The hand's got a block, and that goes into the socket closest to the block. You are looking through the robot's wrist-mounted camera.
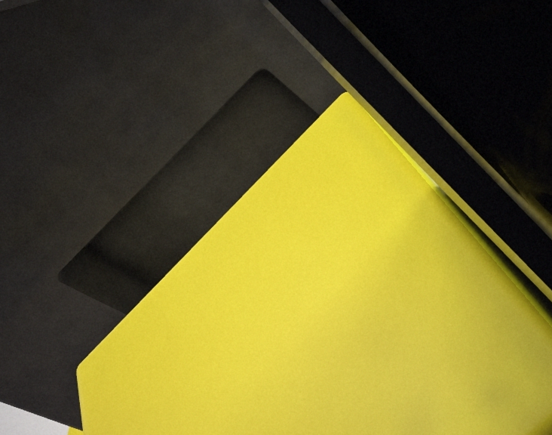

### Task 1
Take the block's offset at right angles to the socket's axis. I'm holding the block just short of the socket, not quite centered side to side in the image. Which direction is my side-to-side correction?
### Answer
Leftward.
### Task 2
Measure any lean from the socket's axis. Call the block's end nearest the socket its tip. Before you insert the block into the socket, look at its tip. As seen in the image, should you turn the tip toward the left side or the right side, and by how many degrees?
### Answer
The right side, 4 degrees
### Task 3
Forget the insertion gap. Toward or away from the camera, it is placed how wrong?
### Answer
Too much toward the camera
